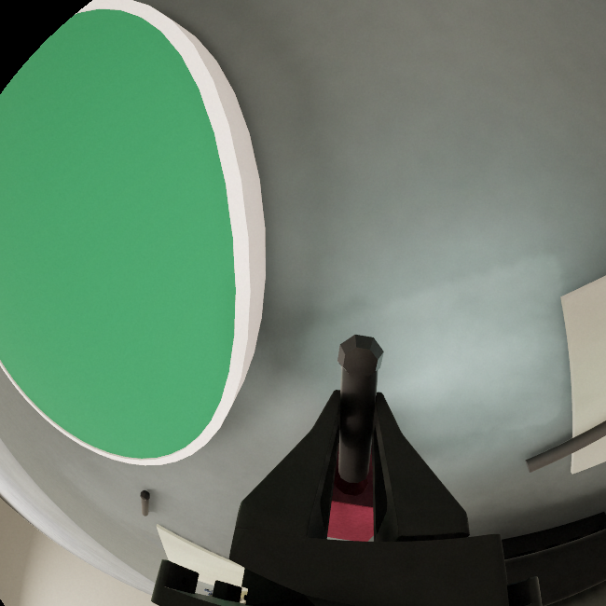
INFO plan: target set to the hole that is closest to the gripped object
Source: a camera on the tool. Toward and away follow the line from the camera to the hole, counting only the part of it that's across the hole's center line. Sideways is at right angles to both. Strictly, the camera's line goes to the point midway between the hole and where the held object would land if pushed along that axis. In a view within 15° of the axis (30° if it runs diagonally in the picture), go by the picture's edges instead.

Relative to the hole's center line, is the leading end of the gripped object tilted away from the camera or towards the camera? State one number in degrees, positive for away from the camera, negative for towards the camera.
-3

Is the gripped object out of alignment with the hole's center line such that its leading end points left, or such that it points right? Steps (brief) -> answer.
Leading end at (353, 472)
50 mm back along its center line: (359, 393)
If it were straight, that would be at (387, 408)
The difference has a component of 32.2 px left
At about 2.29 px/mm, that's 32.2 / 2.29 = 14.1 mm
Its tail end leans asin(14.1 / 50) = 16° that way, so its leading end points right
Answer: Right

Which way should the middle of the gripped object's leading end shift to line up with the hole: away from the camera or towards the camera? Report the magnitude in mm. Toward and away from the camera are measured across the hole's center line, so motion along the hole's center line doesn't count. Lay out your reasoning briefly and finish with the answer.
Leading end at (353, 472), hole at (350, 480)
Gap along the axis ≈ 8.4 mm
Pushed straight in, it lands at (349, 480)
Its miss has a component of 1.0 px towards the camera
Scale that way ≈ 1.41 px/mm
Offset = 1.0 / 1.41 = 0.7 mm
Answer: 0.7 mm away

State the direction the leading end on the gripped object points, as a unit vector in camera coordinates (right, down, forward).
[-0.05, 0.93, 0.37]
